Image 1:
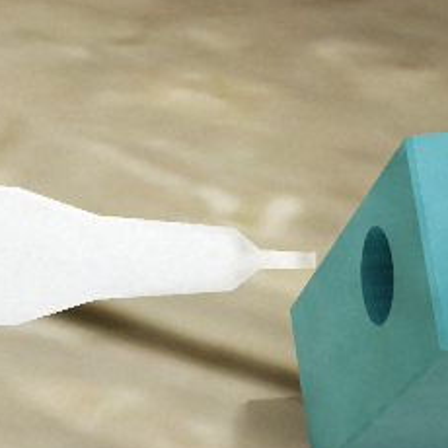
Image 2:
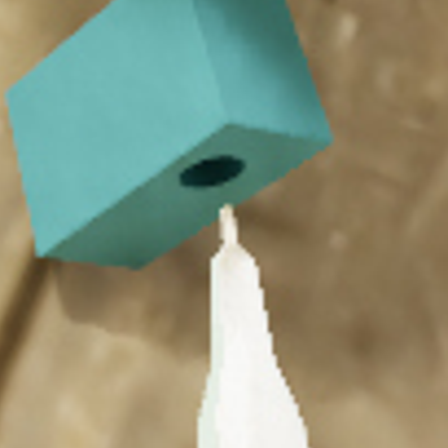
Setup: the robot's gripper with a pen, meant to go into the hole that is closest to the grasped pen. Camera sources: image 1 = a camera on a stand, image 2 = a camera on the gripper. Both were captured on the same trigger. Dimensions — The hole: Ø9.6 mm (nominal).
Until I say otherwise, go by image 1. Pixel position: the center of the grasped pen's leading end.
x=315, y=260

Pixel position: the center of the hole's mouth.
x=376, y=276

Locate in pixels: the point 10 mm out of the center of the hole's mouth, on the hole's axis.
x=275, y=283

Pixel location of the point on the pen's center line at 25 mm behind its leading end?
x=53, y=257

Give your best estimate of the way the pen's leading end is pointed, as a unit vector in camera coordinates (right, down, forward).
[1.00, 0.02, -0.07]

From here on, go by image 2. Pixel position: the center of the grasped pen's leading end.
x=226, y=208

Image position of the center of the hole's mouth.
x=211, y=172

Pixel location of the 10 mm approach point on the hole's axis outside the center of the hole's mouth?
x=230, y=239

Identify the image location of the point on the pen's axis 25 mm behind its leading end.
x=247, y=395

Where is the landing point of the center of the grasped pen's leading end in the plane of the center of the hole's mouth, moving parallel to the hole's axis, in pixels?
x=214, y=165

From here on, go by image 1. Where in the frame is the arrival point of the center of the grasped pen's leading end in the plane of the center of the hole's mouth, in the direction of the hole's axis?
x=380, y=256

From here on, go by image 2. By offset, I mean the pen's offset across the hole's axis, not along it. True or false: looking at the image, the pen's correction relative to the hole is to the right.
False

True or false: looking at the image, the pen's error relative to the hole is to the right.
True

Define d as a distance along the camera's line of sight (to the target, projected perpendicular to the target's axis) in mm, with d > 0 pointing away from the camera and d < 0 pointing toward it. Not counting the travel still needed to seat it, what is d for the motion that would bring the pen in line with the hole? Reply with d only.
2.3

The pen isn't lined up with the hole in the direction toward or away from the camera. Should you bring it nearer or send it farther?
Farther

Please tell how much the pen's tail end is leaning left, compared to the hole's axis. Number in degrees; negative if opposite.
9

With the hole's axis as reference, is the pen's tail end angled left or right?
left

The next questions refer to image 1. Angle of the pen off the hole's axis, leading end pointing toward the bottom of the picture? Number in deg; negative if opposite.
5

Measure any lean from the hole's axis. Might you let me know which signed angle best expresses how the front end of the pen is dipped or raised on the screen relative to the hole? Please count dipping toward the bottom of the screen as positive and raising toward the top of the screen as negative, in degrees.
+5°
